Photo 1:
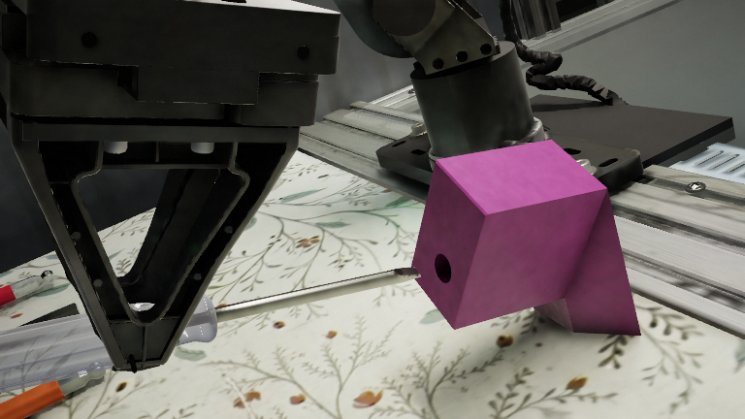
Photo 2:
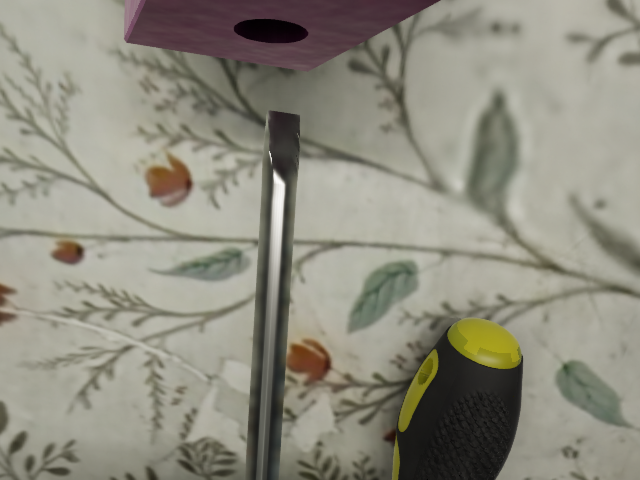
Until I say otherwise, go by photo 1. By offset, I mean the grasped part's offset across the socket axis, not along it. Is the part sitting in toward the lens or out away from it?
in
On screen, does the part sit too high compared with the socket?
Yes
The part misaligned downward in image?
No
